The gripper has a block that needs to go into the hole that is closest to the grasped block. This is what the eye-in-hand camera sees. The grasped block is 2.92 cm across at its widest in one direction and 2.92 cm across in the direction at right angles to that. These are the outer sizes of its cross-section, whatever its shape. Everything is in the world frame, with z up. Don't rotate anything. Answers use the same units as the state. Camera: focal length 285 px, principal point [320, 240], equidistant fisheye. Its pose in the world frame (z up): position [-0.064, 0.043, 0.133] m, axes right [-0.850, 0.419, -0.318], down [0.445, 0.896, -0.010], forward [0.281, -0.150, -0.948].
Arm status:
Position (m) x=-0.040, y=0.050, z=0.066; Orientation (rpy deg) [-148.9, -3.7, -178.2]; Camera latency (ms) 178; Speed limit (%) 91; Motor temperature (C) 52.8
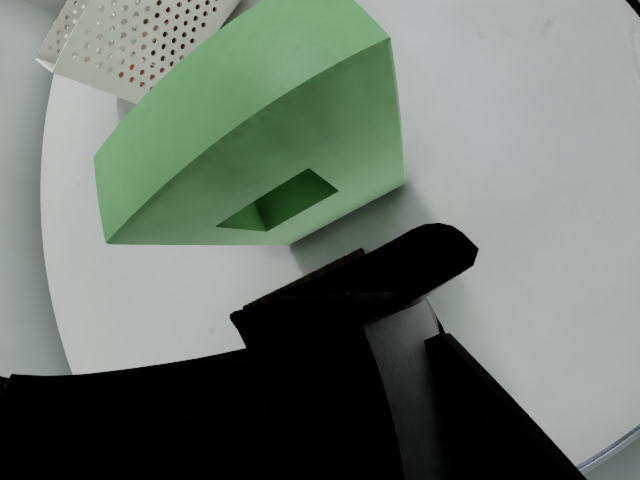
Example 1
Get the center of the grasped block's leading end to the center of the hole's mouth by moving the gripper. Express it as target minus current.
x=0.003, y=-0.023, z=-0.008
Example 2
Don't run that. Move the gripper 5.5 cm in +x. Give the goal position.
x=0.015, y=0.050, z=0.066
